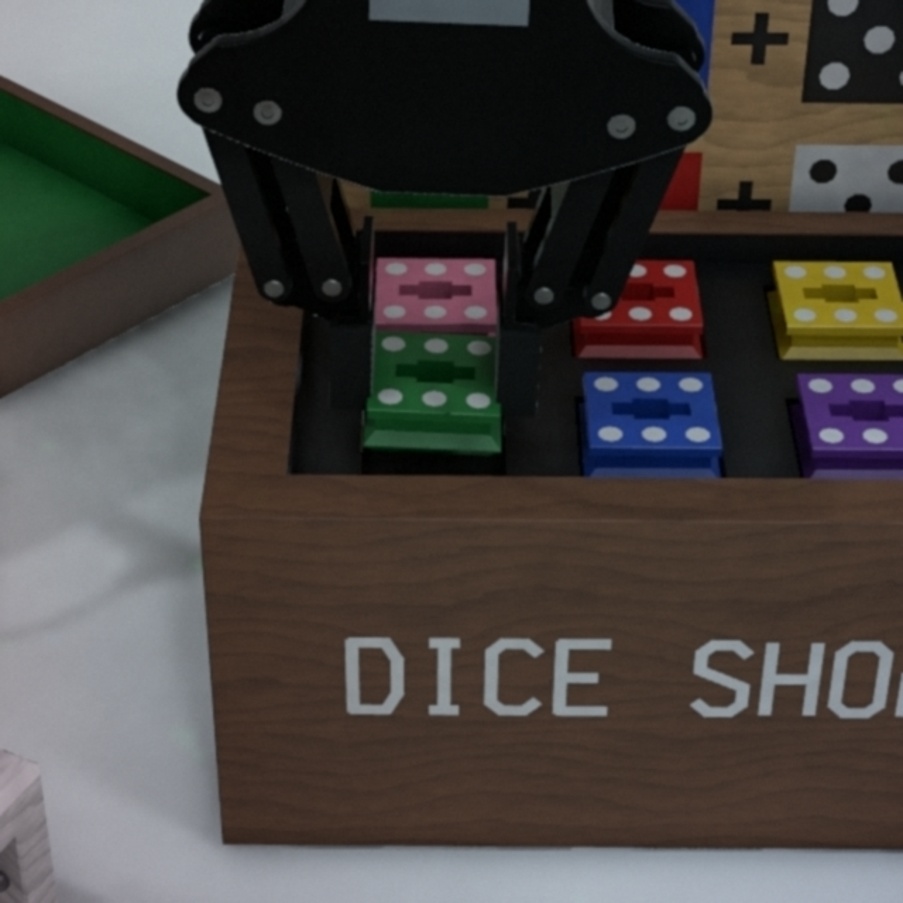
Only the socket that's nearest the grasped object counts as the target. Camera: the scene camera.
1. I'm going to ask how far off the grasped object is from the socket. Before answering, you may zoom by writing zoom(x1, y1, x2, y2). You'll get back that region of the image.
zoom(250, 260, 520, 530)
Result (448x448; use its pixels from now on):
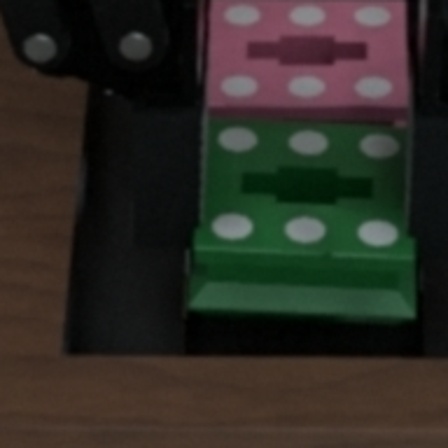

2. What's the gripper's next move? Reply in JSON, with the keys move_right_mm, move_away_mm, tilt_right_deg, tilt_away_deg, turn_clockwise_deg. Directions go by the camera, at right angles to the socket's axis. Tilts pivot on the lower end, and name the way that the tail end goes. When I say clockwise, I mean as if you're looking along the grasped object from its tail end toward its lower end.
{"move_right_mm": 0.1, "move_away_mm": -0.9, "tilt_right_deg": -2, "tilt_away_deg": 3, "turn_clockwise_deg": -1}

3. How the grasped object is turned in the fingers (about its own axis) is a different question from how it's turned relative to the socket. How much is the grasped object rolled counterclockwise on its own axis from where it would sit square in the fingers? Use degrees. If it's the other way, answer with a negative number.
-0.2
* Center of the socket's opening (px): [303, 293]
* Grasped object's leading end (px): [303, 260]
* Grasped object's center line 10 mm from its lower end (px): [306, 192]
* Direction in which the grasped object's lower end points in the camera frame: [-0.04, 0.77, 0.63]
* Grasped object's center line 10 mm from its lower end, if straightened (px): [303, 189]
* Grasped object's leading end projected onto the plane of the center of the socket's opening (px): [303, 288]
